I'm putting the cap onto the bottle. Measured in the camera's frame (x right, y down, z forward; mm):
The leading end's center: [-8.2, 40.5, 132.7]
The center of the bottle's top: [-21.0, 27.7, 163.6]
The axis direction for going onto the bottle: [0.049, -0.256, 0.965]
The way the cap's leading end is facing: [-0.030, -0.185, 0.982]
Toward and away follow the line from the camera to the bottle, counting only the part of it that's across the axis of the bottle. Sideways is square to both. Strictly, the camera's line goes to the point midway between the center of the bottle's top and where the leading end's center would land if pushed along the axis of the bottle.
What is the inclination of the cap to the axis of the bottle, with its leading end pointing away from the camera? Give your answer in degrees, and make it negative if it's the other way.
5

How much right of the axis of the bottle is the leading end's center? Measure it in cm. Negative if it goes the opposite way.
1.5

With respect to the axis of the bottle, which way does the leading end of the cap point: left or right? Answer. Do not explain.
Left
